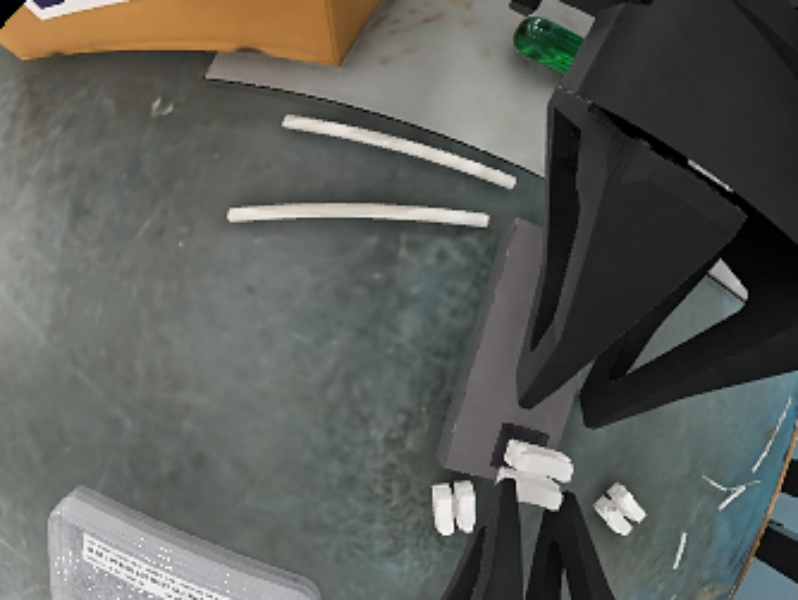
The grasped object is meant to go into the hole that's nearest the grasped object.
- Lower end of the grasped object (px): (527, 469)
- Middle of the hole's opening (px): (520, 450)
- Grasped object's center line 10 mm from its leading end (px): (538, 479)
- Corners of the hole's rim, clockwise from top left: (503, 421), (550, 434), (536, 477), (489, 465)
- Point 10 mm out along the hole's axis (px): (528, 456)
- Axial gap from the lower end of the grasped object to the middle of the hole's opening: 29 mm
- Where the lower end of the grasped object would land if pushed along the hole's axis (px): (503, 448)
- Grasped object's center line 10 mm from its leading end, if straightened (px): (538, 478)
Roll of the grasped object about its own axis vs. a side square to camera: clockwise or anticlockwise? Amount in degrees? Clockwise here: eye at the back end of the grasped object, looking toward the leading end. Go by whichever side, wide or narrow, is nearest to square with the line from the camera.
Anticlockwise, 27 deg
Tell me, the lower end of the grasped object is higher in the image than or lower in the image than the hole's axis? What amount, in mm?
Higher, 1 mm
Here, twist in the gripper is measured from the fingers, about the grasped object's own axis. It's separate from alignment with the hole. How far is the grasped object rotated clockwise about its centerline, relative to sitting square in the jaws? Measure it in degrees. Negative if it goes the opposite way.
0
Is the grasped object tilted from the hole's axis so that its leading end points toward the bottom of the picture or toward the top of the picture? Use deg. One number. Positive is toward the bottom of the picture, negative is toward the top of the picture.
-1
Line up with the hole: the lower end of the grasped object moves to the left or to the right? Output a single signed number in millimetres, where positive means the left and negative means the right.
-7
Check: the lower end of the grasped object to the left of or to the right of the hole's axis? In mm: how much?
Left, 7 mm
